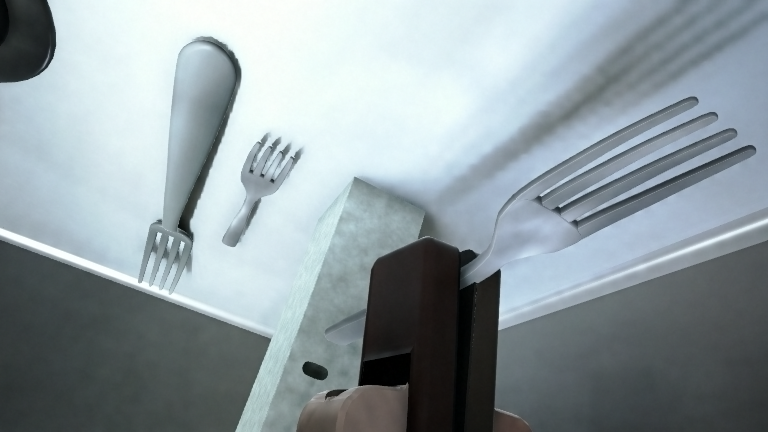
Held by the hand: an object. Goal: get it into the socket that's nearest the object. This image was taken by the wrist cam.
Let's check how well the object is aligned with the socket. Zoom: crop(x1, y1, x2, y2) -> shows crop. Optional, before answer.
crop(270, 300, 380, 410)
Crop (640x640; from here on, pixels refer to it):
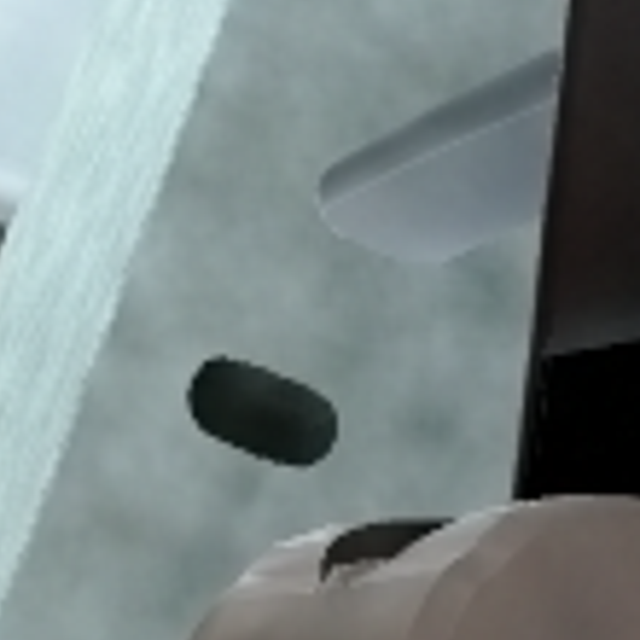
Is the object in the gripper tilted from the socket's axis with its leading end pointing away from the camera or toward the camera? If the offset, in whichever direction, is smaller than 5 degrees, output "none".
toward
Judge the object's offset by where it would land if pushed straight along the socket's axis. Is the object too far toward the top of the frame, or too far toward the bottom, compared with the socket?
Too far toward the top
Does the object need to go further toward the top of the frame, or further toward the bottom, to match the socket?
Further toward the bottom
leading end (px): (366, 224)
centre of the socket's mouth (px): (262, 413)
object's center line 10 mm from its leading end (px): (479, 166)
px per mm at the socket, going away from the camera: 19.8
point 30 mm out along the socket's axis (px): (482, 315)
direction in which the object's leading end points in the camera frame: [-0.53, 0.40, 0.74]
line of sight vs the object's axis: 31 degrees
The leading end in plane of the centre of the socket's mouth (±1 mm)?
no
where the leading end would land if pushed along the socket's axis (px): (217, 307)
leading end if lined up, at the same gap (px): (419, 343)
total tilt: 9 degrees
